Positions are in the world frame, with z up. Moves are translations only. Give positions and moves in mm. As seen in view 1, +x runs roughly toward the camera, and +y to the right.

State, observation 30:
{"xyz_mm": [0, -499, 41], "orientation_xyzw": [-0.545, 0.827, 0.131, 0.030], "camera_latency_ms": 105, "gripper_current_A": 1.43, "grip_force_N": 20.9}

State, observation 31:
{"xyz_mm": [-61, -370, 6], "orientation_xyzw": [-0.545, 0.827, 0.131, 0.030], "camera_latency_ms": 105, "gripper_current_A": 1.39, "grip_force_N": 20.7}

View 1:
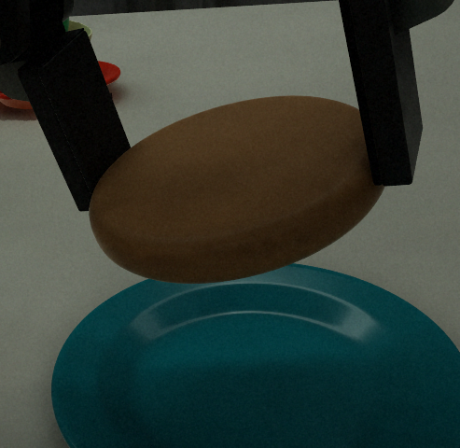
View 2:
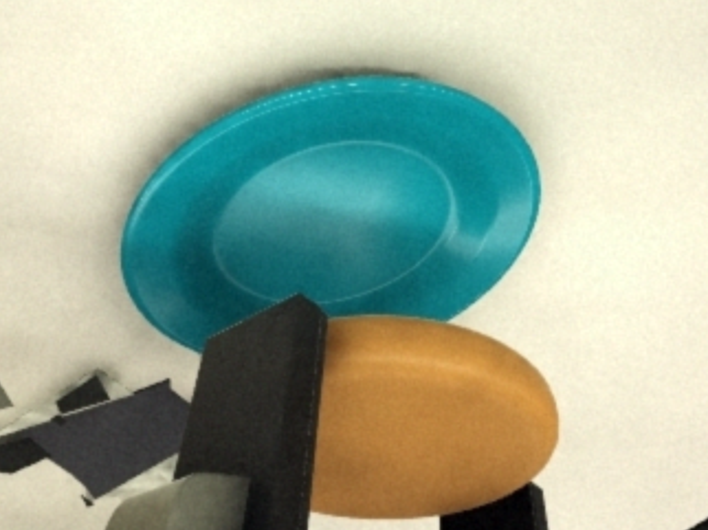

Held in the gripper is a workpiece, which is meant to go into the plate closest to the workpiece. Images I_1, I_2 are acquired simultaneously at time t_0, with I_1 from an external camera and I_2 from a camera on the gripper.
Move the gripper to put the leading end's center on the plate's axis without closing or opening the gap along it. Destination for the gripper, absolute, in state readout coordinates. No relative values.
[-58, -367, 6]
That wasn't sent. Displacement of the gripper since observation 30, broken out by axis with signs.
[-61, 129, -35]
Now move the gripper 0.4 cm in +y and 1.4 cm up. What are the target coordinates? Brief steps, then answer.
Now at [-61, -370, 6]
Move by [0, 4, 14]
x: -61 + 0 = -61
y: -370 + 4 = -366
z: 6 + 14 = 20
Answer: [-61, -366, 20]
